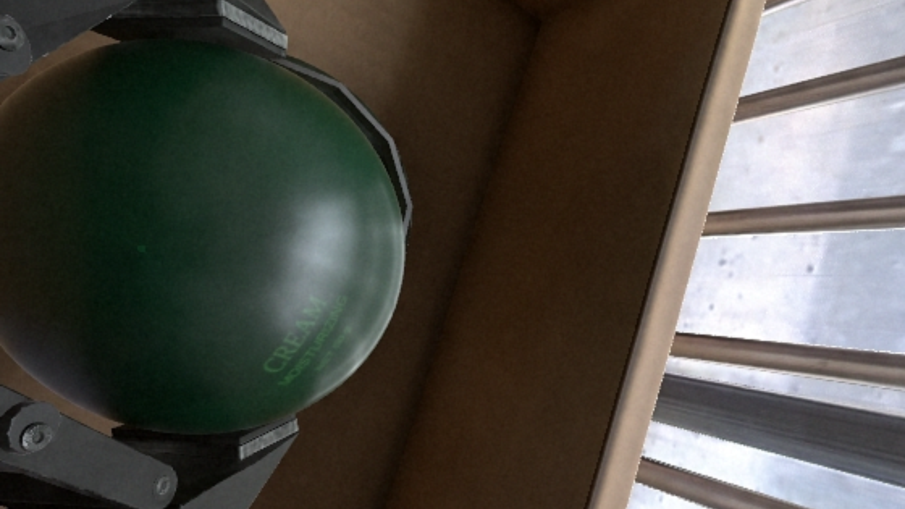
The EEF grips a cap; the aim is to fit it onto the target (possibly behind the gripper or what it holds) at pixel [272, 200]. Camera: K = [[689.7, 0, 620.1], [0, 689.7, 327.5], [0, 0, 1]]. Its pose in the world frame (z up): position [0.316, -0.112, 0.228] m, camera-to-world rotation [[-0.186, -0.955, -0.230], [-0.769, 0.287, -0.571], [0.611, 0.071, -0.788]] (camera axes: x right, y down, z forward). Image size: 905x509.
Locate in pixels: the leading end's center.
[206, 243]
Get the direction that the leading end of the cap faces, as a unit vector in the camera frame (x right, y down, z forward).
[-0.23, -0.14, 0.96]
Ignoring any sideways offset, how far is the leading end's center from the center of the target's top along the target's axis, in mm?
Hard to tell from nearly end-on: probably 18 to 39 mm. A look from the side would help.
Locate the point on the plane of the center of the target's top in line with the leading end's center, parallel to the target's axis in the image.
[189, 246]
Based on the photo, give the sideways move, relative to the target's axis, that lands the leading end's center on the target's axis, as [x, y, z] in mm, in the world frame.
[7.2, -20.0, 0.0]
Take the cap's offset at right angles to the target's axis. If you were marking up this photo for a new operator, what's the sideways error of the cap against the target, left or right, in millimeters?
Left, 17.8 mm
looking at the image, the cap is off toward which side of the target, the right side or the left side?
the left side
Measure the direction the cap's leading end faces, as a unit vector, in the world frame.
[-0.05, -0.41, -0.91]
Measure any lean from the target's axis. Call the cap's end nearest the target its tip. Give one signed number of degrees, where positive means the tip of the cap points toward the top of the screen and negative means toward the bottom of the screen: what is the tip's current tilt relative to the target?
3
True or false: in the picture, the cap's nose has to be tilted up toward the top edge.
False
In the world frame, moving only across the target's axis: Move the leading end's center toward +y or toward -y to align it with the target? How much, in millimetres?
-y, 20.0 mm
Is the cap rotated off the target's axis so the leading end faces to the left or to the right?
right
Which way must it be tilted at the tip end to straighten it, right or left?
left
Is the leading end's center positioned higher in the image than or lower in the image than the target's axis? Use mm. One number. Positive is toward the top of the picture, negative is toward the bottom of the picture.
-11.7
